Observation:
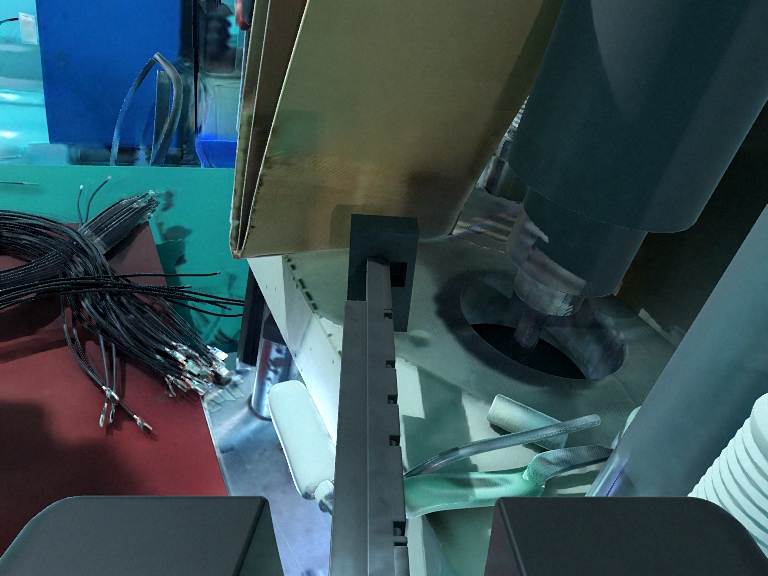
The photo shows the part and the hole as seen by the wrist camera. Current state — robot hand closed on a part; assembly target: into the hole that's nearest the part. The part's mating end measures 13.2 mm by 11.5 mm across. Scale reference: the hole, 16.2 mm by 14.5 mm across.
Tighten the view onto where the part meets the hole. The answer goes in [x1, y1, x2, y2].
[330, 230, 440, 340]
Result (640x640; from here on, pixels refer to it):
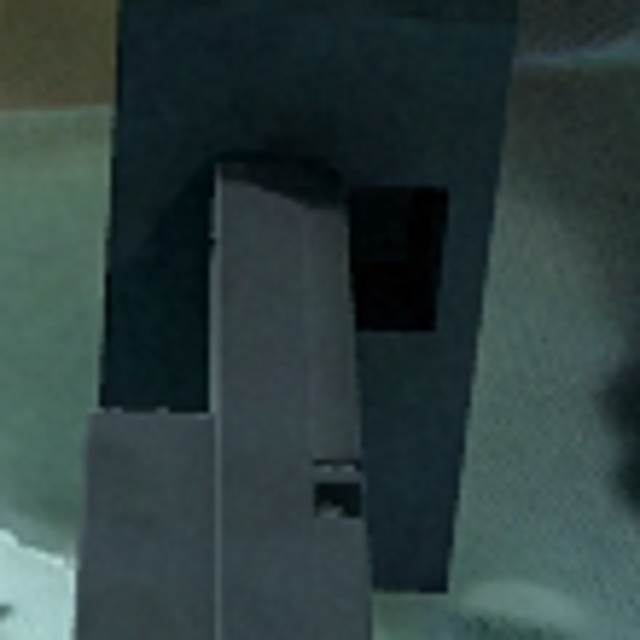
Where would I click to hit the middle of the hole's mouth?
[365, 258]
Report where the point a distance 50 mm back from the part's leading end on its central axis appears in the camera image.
[285, 536]
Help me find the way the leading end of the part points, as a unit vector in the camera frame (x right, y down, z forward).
[-0.02, -0.52, 0.86]
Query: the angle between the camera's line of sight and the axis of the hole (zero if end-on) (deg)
33.0 degrees
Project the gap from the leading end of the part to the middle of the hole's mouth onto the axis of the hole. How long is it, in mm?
4.7 mm
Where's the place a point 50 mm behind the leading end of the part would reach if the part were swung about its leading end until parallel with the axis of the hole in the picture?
[284, 564]
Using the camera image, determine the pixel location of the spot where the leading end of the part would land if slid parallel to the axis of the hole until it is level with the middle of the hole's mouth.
[275, 199]
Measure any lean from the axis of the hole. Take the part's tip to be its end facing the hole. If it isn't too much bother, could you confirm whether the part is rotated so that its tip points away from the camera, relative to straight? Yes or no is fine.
Yes
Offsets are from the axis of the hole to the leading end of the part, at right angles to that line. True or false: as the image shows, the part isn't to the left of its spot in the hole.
False
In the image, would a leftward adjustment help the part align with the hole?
No
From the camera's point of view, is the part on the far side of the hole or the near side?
The near side
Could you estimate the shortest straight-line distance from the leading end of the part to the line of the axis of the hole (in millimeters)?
10.7 mm
